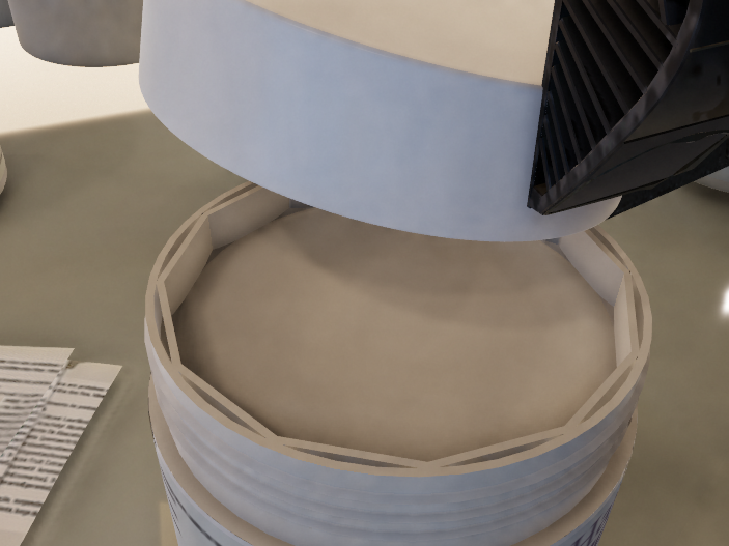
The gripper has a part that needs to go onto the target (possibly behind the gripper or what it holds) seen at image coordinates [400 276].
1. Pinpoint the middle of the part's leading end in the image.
[389, 114]

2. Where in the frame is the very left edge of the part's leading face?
[149, 54]

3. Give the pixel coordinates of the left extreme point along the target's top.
[153, 263]

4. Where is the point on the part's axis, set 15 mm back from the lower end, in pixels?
[407, 44]

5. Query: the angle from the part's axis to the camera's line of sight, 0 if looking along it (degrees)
71

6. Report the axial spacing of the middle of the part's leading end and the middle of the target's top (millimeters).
17.5

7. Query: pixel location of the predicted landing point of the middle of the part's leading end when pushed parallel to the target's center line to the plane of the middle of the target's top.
[386, 186]

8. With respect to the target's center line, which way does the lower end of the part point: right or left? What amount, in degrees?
11° left

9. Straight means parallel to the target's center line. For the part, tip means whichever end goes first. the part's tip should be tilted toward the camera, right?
no

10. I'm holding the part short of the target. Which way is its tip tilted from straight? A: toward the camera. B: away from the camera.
A

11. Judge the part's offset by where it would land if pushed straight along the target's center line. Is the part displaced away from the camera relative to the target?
Yes
